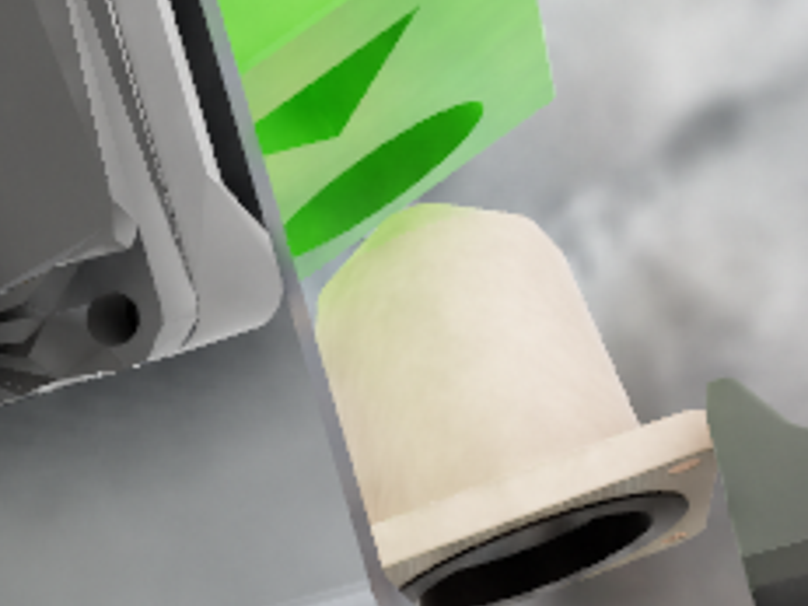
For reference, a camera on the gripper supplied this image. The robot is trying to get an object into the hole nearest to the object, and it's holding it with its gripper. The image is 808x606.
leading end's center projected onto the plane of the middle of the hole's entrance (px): [372, 167]
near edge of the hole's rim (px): [360, 159]
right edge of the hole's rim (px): [483, 105]
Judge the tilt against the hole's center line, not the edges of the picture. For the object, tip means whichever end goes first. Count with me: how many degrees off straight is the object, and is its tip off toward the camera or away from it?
12.9 degrees, away from the camera.
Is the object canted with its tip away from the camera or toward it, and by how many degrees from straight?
Tip away from the camera, 12.9°
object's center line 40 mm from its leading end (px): [527, 542]
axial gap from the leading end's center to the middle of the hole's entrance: 8.2 mm
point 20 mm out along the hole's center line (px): [470, 313]
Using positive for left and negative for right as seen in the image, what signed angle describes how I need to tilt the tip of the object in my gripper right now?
14.5°
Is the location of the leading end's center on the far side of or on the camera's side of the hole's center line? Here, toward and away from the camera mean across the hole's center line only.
camera's side
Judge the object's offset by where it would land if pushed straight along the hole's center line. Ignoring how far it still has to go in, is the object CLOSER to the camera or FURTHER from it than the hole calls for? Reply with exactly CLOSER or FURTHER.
CLOSER
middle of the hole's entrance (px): [377, 182]
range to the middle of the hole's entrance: 23.1 cm
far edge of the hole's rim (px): [391, 202]
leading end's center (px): [411, 222]
